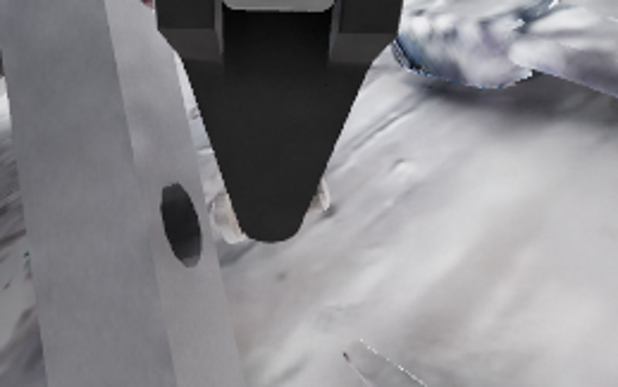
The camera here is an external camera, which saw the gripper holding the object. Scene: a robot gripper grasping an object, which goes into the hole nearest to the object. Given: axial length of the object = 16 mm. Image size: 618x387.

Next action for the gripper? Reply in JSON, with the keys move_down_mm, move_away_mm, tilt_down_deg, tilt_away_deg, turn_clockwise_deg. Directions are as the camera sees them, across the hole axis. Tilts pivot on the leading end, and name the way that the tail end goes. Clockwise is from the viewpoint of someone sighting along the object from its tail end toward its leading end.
{"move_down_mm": -0.8, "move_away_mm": 1.6, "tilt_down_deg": 0, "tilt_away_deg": 1, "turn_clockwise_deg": 0}
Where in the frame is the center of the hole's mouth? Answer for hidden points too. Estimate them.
(182, 223)
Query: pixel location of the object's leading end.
(217, 219)
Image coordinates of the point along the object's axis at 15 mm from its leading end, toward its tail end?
(319, 192)
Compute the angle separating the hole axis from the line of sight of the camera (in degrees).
67 deg
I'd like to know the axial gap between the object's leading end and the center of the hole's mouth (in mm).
5.9 mm
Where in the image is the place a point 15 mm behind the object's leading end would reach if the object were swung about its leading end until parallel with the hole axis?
(319, 191)
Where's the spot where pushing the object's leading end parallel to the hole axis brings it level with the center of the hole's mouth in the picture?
(179, 229)
